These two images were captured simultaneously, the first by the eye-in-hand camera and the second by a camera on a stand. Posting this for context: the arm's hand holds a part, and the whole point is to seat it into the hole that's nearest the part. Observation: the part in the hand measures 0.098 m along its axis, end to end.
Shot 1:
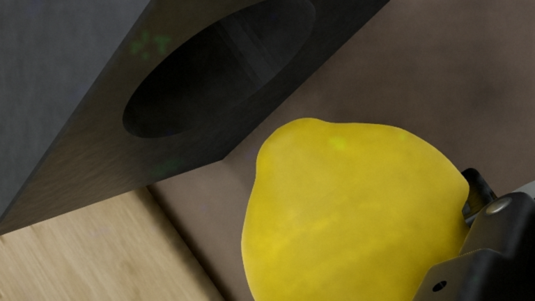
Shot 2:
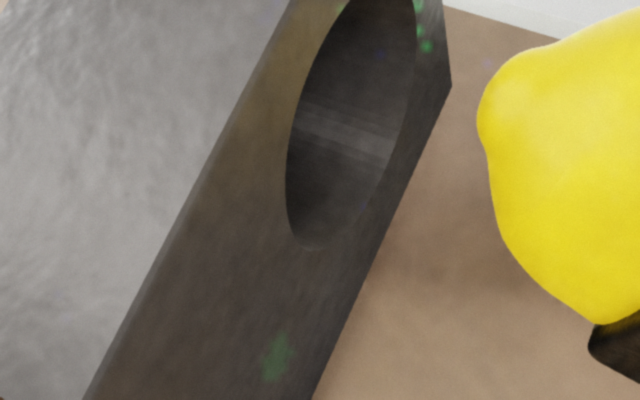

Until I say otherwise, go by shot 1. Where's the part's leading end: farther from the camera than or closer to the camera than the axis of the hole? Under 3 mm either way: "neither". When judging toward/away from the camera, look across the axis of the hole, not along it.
Closer
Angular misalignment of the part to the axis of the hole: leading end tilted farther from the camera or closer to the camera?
Closer
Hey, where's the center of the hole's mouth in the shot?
(224, 75)
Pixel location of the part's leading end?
(278, 128)
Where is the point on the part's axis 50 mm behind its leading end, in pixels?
(385, 283)
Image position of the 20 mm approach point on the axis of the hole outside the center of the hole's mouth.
(261, 128)
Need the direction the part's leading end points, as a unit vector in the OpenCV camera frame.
[-0.57, -0.82, -0.06]
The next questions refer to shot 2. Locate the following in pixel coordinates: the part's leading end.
(486, 85)
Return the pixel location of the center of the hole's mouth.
(359, 124)
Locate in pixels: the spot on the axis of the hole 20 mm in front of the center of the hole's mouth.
(438, 150)
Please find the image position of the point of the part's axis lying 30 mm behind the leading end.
(624, 157)
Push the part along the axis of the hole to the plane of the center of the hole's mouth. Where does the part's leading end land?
(371, 52)
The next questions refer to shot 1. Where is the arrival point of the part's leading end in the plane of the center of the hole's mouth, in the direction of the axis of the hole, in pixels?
(222, 49)
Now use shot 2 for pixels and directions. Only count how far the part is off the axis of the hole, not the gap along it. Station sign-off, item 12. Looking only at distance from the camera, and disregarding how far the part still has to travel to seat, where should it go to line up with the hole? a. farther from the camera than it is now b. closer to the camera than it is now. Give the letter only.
a
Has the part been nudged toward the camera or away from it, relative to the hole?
Toward it
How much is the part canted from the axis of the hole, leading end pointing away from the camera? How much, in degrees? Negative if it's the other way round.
-8
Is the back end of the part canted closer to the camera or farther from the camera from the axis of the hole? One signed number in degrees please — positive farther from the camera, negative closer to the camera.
+8
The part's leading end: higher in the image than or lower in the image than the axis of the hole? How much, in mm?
Higher, 16.2 mm
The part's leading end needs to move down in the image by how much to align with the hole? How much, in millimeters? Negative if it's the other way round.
+16.2
